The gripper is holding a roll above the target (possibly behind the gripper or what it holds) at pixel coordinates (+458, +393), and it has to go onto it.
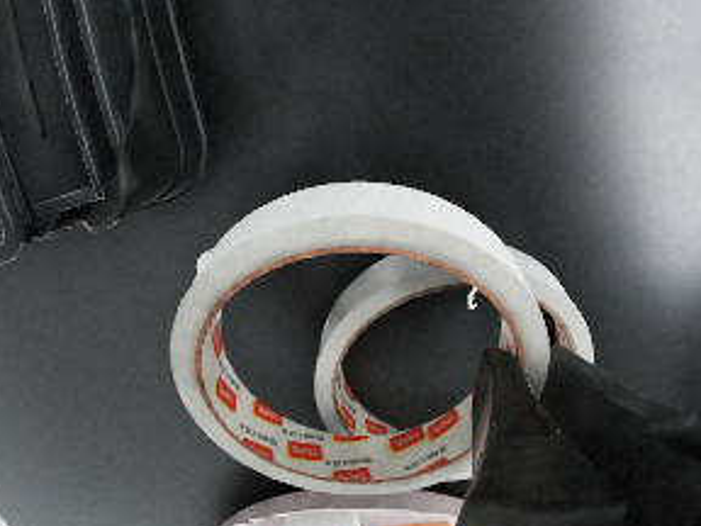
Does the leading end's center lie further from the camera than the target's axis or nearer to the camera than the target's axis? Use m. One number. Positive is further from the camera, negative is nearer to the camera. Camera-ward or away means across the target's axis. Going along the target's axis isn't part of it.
-0.0293

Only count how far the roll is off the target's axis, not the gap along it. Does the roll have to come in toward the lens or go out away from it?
out

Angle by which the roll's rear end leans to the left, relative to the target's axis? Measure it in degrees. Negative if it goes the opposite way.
-1
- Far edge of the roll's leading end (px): (380, 450)
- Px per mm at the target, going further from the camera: 2.3
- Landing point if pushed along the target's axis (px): (361, 326)
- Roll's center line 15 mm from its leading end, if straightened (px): (358, 381)
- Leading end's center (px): (360, 345)
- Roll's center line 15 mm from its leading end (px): (359, 384)
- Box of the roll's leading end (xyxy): [192, 182, 529, 450]

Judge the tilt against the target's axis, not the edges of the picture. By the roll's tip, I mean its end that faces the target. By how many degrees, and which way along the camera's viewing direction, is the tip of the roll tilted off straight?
4° toward the camera

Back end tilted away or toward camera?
away
